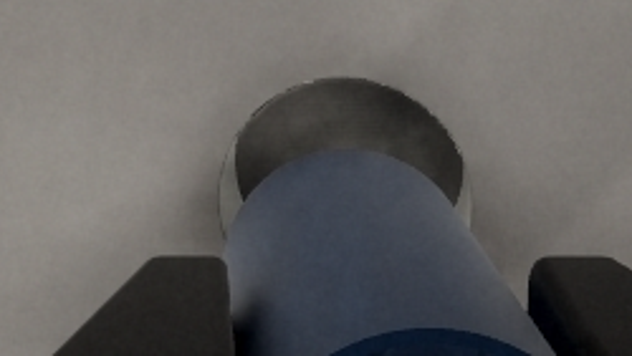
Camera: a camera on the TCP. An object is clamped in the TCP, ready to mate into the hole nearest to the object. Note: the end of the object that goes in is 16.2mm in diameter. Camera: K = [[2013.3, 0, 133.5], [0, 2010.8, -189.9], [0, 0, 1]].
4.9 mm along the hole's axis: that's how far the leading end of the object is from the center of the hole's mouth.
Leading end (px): (347, 271)

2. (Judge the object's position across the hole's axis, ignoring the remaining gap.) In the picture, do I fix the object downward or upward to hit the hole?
Fix it upward in the picture.

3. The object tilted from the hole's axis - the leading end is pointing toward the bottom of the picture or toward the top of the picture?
Down

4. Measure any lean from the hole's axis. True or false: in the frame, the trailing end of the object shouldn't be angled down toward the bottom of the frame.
False
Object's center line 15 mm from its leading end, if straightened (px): (341, 336)
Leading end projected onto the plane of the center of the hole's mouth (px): (348, 253)
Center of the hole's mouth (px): (344, 203)
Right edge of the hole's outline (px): (472, 206)
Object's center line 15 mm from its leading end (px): (365, 324)
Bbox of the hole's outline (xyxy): [220, 78, 470, 327]
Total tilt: 6 degrees
